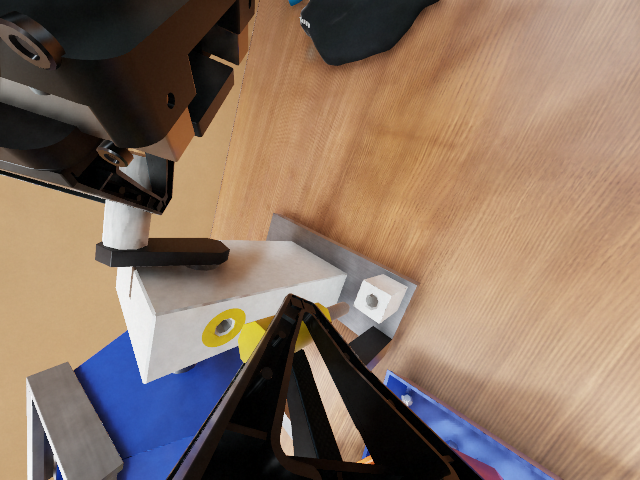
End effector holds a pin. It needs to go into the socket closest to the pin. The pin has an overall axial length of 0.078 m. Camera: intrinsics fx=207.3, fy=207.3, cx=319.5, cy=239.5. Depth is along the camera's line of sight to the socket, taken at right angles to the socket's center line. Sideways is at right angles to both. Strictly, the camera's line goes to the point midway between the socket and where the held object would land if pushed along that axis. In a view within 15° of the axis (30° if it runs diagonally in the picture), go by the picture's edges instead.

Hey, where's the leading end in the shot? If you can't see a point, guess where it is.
(346, 306)
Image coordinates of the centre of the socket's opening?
(371, 301)
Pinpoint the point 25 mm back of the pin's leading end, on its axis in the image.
(328, 314)
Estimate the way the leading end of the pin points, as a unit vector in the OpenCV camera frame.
[0.53, 0.10, 0.84]
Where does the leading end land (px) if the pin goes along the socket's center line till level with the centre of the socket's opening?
(365, 298)
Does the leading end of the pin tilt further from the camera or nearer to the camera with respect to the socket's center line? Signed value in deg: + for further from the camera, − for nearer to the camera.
+8
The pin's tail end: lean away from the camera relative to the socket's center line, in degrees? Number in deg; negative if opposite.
-8
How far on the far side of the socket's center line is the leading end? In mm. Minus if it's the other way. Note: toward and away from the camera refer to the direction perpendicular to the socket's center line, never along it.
+2.8
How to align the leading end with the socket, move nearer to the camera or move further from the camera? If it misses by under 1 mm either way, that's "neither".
Nearer
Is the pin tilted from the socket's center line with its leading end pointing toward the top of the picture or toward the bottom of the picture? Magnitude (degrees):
0 degrees
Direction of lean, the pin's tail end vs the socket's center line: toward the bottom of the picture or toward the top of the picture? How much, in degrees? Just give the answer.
0 degrees
